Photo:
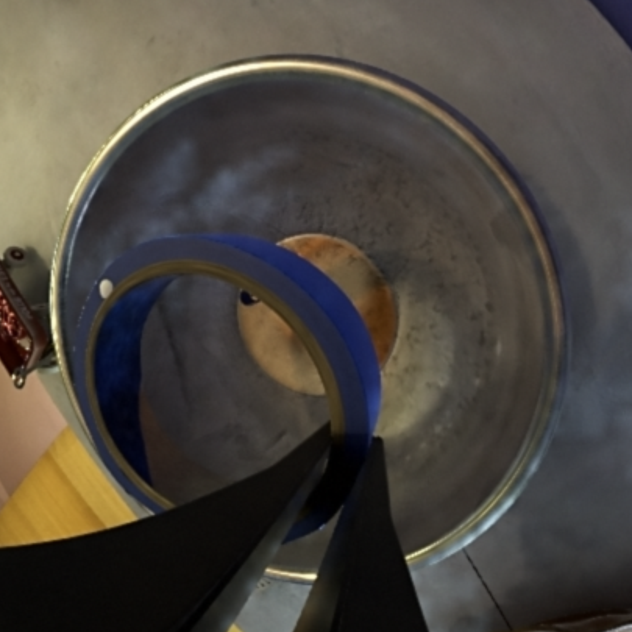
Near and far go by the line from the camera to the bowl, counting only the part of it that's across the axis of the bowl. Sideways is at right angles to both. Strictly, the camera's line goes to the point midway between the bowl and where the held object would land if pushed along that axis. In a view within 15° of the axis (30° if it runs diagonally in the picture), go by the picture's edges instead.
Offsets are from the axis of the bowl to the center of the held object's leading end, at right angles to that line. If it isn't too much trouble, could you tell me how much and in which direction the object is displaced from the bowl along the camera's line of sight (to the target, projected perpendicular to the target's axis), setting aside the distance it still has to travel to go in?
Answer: 7 mm away from the camera
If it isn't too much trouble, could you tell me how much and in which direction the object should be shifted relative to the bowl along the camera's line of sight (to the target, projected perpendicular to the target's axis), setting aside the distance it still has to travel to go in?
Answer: 7 mm toward the camera
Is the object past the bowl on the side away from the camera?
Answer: Yes
